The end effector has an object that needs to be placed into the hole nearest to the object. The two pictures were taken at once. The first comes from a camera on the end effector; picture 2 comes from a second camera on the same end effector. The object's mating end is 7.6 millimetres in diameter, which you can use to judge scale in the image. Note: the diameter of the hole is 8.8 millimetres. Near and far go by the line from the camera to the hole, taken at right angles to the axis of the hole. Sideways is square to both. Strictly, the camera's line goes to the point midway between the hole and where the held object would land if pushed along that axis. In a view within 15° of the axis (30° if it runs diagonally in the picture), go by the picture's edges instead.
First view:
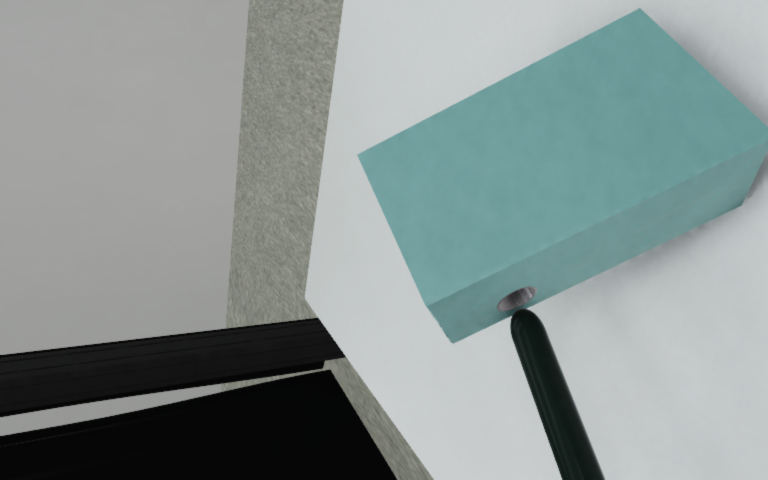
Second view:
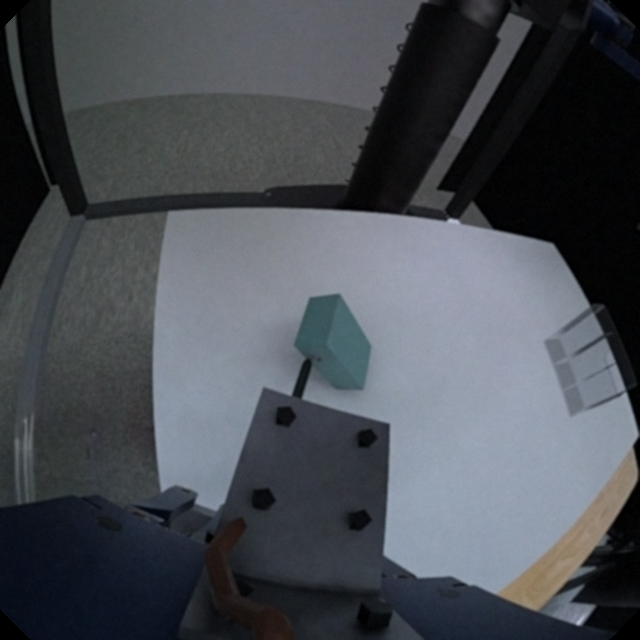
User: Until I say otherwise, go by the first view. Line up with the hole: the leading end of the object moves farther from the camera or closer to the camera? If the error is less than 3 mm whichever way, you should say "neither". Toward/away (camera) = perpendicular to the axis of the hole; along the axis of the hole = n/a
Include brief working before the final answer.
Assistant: The first view: leading end at (519, 309), hole at (517, 299)
The second view: leading end at (308, 359), hole at (315, 358)
Let g be the gap along the axis, d the offset away from the first view's camera, and s the offset to the right in the first view
s ≈ -0.6 mm
In the first view it looks 2.4 mm out along the axis: 0.93 g + 0.36 d = 2.4
In the second view it looks -4.3 mm across the axis (right is positive): -0.77 d + 0.63 s = -4.3
Solving: g = 0.6 mm, d = 5.1 mm
Answer: closer
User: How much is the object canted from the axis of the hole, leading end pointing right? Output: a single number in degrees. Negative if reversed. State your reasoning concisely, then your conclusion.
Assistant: Leading end at (519, 309)
30 mm back along its center line: (569, 442)
If it were straight, that would be at (590, 436)
The difference has a component of 20.9 px left
At about 5.13 px/mm, that's 20.9 / 5.13 = 4.1 mm
Its back end leans asin(4.1 / 30) = 8° that way, so its leading end points right
Answer: 8
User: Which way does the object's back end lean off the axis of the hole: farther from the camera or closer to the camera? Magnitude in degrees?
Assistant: closer, 5°
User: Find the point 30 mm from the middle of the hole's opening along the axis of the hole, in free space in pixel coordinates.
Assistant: (590, 429)
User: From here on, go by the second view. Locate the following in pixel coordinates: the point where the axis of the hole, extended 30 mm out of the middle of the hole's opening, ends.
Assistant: (304, 397)
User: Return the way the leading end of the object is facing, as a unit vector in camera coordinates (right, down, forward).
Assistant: [0.23, -0.71, 0.67]
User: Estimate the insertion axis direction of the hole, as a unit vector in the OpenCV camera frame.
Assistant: [0.23, -0.81, 0.54]
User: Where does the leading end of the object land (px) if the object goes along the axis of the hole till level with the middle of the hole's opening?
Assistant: (309, 358)
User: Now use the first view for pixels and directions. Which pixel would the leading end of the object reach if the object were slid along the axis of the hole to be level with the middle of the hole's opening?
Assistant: (518, 307)
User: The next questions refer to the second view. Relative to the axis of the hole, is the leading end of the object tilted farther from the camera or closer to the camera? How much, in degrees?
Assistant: farther, 9°
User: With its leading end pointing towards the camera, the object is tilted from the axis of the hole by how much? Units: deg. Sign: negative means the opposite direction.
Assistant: -9
